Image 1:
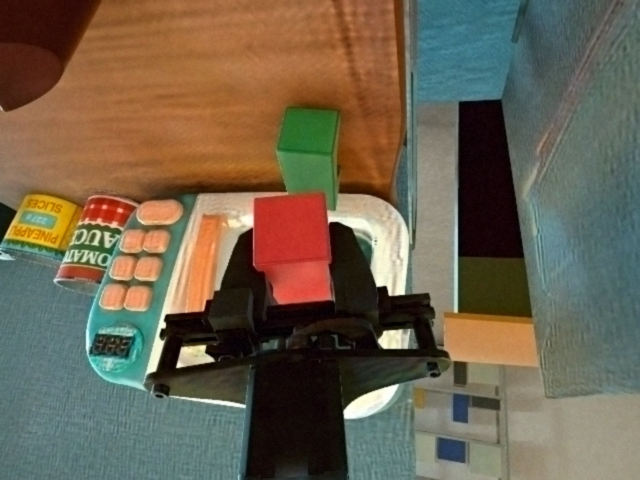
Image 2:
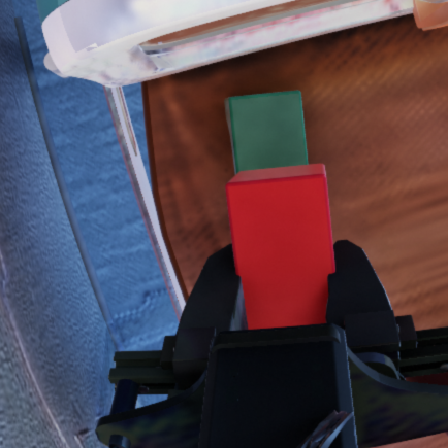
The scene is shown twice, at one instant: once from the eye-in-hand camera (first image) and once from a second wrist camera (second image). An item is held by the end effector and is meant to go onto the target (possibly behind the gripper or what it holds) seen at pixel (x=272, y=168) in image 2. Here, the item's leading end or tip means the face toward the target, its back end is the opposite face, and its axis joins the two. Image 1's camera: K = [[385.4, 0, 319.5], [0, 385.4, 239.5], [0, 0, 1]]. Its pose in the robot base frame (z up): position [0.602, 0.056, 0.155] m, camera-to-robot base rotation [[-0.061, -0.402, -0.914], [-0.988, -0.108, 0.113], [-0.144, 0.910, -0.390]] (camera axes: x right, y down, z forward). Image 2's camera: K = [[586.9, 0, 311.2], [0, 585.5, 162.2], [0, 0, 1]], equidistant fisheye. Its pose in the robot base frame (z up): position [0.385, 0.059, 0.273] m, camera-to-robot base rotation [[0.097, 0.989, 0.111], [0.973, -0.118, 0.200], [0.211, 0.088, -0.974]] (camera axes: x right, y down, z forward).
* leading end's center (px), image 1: (297, 225)
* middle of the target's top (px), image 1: (309, 184)
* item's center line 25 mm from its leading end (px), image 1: (300, 275)
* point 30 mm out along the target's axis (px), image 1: (300, 231)
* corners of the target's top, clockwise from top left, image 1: (274, 149), (333, 154), (336, 212), (290, 207)
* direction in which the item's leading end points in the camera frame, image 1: [-0.07, -0.91, 0.40]
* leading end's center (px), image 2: (289, 252)
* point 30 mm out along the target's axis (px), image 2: (285, 176)
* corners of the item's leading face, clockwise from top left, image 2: (237, 171), (324, 162), (340, 328), (257, 335)
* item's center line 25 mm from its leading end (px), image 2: (286, 273)
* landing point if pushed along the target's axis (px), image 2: (273, 230)
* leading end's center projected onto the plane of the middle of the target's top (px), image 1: (309, 158)
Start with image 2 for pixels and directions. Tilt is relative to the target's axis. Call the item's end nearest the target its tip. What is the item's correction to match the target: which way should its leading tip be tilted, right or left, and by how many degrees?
Left, 12 degrees
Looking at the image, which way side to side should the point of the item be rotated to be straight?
Left
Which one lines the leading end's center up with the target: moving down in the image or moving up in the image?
up
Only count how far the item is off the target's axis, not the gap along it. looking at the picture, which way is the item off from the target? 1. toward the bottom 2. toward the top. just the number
1
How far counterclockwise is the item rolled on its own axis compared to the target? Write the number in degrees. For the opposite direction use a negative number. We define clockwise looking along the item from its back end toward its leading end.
0
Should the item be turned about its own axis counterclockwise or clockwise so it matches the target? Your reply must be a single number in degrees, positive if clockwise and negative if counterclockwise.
0
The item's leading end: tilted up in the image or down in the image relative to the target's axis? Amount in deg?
up, 1°
